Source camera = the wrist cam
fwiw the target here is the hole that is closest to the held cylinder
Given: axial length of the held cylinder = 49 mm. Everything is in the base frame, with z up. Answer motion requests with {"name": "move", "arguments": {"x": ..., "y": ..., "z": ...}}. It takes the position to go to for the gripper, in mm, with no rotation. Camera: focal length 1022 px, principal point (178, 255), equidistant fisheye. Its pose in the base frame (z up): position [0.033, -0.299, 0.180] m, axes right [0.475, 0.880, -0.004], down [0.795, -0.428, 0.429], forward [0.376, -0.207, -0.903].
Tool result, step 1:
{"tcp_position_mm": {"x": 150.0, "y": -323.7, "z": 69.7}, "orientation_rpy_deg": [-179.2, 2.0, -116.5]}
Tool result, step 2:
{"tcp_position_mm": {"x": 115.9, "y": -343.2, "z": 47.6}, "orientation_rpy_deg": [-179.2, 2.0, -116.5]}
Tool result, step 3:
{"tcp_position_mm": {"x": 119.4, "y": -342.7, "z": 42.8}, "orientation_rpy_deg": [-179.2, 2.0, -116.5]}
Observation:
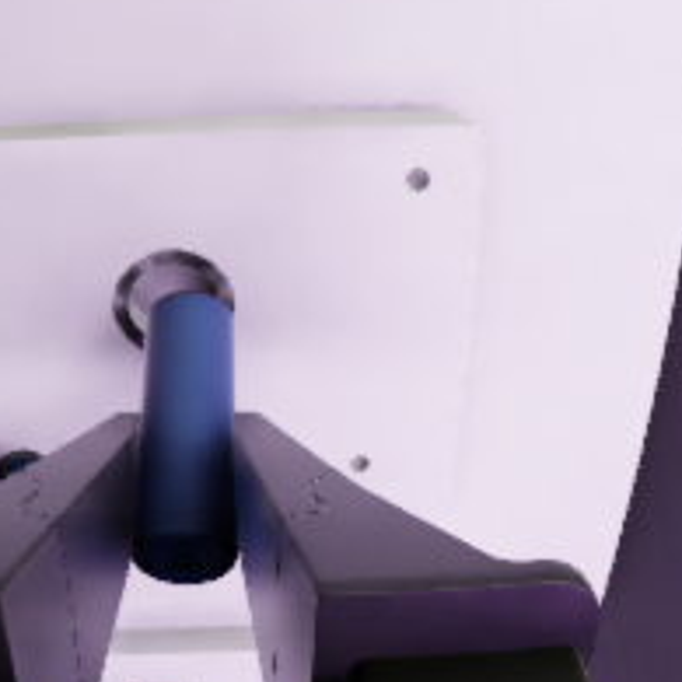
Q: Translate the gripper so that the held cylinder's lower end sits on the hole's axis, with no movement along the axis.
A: {"name": "move", "arguments": {"x": 118.2, "y": -345.6, "z": 42.8}}
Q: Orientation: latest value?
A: [-179.2, 2.0, -116.5]
